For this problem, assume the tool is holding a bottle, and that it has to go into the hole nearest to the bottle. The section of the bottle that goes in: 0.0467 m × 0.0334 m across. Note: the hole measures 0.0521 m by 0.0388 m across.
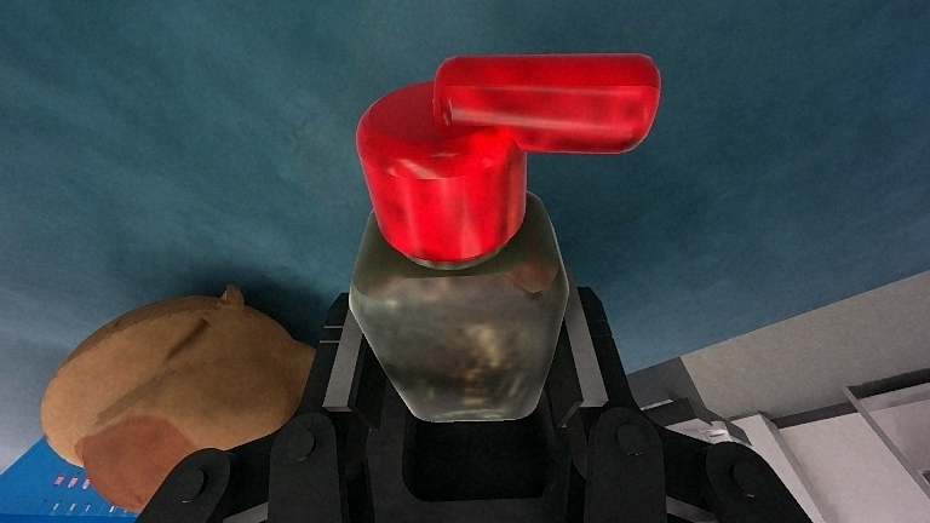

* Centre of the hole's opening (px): (479, 431)
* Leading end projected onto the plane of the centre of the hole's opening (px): (472, 381)
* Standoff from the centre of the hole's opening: 5 mm
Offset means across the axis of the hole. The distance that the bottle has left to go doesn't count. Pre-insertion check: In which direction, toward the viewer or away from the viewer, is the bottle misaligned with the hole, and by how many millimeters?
Away from the viewer, 18 mm
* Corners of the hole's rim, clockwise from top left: (408, 379), (542, 375), (566, 496), (398, 503)
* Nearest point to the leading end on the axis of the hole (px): (479, 427)
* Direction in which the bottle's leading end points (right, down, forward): [0.07, 0.66, 0.75]
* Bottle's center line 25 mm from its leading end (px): (468, 344)
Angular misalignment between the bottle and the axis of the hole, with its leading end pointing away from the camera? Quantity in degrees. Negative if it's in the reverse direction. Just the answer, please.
1
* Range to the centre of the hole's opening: 12.9 cm
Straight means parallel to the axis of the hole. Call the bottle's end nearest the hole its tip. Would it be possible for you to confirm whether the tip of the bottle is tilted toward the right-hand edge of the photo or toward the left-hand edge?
It is tilted toward the right-hand edge.
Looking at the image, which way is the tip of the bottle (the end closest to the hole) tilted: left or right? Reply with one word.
right
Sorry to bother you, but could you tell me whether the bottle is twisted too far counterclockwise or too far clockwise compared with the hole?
Clockwise
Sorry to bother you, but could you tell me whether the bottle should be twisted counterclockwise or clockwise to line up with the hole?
Counterclockwise
